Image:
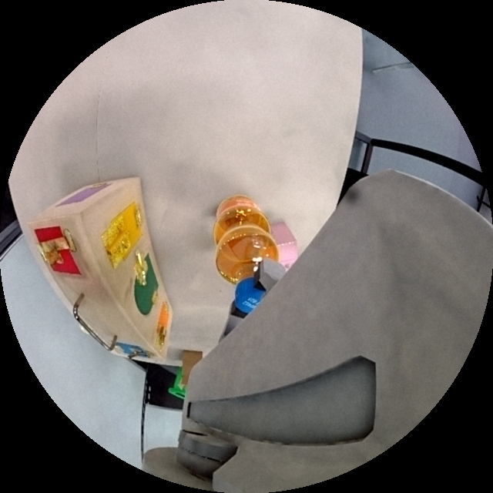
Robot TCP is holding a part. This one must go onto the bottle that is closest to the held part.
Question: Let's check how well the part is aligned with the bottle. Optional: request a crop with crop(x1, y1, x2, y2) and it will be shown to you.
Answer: crop(200, 250, 300, 350)
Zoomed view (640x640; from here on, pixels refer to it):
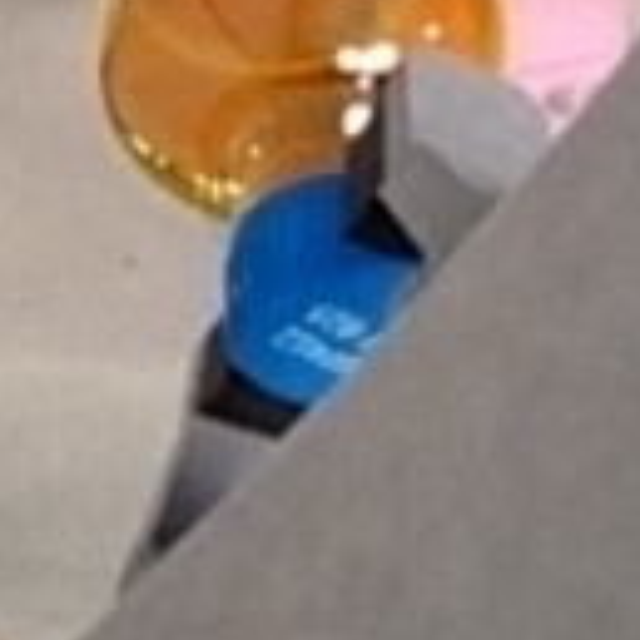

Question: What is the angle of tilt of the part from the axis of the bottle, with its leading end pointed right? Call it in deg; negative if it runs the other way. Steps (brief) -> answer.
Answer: Leading end at (345, 250)
10 mm back along its center line: (349, 317)
If it were straight, that would be at (359, 315)
The difference has a component of 10.0 px left
At about 9.01 px/mm, that's 10.0 / 9.01 = 1.1 mm
Its rear end leans asin(1.1 / 10) = 6° that way, so its leading end points right
Answer: 6

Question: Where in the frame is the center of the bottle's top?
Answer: (337, 222)

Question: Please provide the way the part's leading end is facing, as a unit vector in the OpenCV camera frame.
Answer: [-0.01, -0.57, 0.82]

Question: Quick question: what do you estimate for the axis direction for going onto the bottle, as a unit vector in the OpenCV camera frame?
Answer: [-0.12, -0.56, 0.82]

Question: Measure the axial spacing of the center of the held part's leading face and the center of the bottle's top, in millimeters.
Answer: 4.4

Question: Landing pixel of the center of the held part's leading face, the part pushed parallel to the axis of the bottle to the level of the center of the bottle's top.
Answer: (340, 223)

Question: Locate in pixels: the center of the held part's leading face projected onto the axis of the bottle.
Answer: (342, 249)
